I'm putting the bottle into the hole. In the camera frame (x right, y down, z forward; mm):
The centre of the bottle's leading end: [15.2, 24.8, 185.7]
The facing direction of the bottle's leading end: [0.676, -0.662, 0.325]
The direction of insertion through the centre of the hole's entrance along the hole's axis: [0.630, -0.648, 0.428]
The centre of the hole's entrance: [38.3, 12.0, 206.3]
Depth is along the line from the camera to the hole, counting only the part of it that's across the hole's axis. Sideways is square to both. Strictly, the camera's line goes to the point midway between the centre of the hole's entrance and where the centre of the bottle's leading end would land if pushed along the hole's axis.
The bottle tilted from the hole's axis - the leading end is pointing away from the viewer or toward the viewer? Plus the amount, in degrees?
6 degrees toward
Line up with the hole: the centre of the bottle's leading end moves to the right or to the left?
right
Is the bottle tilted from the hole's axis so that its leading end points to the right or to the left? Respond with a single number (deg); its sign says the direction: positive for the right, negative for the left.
2
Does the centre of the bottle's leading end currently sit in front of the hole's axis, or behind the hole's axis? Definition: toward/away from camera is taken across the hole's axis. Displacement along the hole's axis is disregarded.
in front
